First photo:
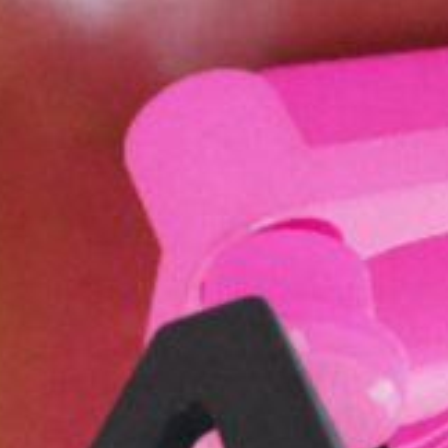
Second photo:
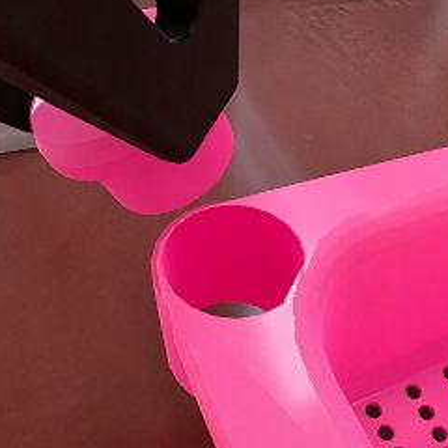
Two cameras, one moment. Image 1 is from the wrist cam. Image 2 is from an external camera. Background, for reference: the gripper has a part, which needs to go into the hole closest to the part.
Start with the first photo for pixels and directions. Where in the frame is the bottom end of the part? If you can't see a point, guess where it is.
[287, 283]

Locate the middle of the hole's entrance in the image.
[272, 271]

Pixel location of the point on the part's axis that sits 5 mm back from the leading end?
[287, 313]

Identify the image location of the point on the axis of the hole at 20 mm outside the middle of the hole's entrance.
[327, 380]

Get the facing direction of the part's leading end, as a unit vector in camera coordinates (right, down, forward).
[0.01, -0.70, 0.71]

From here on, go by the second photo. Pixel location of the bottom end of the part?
[170, 157]

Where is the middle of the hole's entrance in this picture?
[234, 256]

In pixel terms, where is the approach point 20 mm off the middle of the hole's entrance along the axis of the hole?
[237, 164]

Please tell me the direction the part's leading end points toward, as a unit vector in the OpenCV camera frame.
[0.28, 0.52, 0.81]

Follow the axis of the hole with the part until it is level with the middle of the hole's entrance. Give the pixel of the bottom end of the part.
[174, 209]

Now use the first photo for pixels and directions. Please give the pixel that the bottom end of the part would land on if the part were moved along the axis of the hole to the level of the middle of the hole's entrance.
[253, 216]

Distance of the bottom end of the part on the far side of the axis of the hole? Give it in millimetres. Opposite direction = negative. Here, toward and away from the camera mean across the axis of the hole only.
-15.1

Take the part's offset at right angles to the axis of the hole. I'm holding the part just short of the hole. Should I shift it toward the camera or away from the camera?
I should shift it away from the camera.

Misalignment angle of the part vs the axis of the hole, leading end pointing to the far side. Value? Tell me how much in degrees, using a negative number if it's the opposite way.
+10

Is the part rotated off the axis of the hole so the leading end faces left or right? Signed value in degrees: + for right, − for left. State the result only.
+20

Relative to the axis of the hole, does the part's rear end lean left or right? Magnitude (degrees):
left, 20°
